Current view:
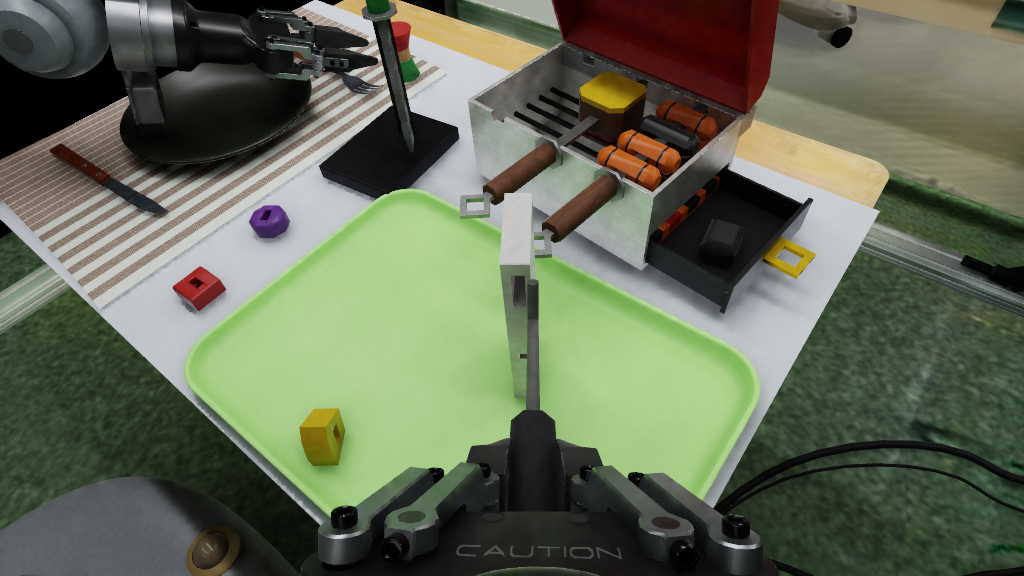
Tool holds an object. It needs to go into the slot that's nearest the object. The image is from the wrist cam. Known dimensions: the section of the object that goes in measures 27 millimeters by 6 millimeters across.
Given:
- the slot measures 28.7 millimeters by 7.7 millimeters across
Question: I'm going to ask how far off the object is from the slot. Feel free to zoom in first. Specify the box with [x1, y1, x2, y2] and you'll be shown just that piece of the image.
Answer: [390, 230, 680, 520]
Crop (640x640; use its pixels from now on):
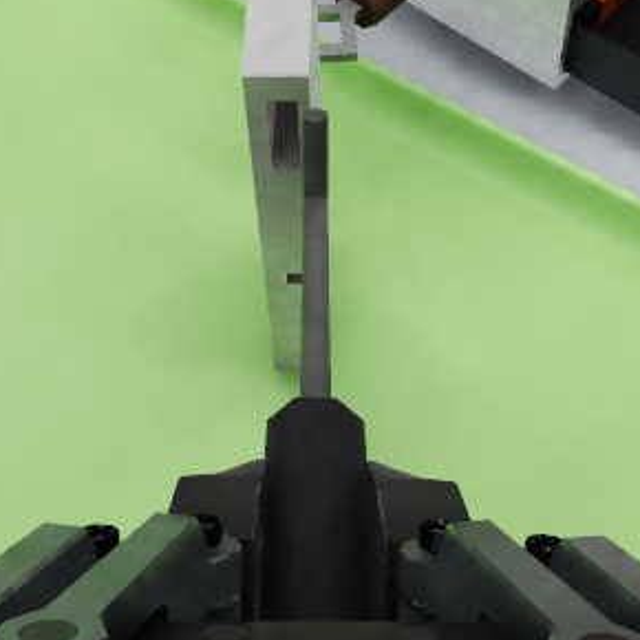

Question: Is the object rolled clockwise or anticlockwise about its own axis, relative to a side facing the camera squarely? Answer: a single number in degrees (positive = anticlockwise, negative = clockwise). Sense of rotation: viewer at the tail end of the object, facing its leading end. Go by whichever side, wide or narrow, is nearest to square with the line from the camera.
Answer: 0

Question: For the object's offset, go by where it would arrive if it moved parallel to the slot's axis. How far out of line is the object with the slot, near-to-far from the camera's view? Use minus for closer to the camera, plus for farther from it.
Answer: -10 mm

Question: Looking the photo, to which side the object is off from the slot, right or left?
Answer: Right

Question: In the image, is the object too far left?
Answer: No

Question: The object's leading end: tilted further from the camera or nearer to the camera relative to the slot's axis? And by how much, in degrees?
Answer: Further, 25 degrees

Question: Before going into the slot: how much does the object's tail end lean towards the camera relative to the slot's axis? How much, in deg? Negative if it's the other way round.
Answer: +25

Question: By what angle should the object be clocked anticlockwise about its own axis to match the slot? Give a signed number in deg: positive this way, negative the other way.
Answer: +1

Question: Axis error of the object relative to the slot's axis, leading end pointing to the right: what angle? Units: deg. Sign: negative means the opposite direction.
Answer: 0

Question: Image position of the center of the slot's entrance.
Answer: [284, 137]

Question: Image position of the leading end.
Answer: [315, 158]

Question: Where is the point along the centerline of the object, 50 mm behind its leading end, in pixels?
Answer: [315, 268]

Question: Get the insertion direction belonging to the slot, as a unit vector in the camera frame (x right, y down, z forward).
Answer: [0.04, -0.77, 0.63]

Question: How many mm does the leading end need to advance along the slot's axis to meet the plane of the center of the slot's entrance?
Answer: 14 mm

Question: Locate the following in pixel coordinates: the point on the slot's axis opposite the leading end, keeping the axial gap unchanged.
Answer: [282, 181]

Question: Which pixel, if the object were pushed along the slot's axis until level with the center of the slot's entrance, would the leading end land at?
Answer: [316, 113]

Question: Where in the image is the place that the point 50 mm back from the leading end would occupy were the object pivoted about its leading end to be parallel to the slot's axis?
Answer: [311, 338]
